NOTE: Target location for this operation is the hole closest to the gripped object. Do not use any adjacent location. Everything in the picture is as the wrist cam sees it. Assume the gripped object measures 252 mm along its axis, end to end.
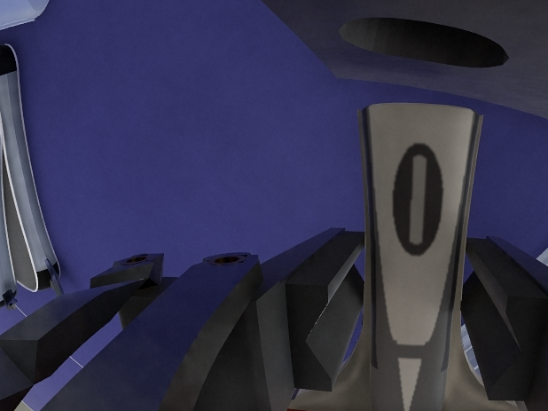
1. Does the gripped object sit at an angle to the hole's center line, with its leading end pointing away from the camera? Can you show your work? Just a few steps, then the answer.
Leading end at (420, 111)
50 mm back along its center line: (413, 279)
If it were straight, that would be at (392, 275)
The difference has a component of 1.8 px toward the camera
At about 1.02 px/mm, that's 1.8 / 1.02 = 1.8 mm
Its rear end leans asin(1.8 / 50) = 2° that way, so its leading end points away from the camera
So: yes

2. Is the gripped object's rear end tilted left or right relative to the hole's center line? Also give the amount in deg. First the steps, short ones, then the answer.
Leading end at (420, 111)
50 mm back along its center line: (413, 279)
If it were straight, that would be at (392, 275)
The difference has a component of 21.7 px right
At about 3.27 px/mm, that's 21.7 / 3.27 = 6.6 mm
Its rear end leans asin(6.6 / 50) = 8° that way, so its leading end points left
So: right, 8 degrees

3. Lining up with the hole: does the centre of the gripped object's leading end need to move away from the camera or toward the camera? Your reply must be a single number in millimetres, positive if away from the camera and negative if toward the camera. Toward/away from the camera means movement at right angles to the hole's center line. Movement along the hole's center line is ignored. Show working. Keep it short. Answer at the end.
Leading end at (420, 111), hole at (423, 43)
Gap along the axis ≈ 13.8 mm
Pushed straight in, it lands at (428, 67)
Its miss has a component of 21.8 px away from the camera
Scale that way ≈ 1.11 px/mm
Offset = 21.8 / 1.11 = 19.6 mm
So: -19.6
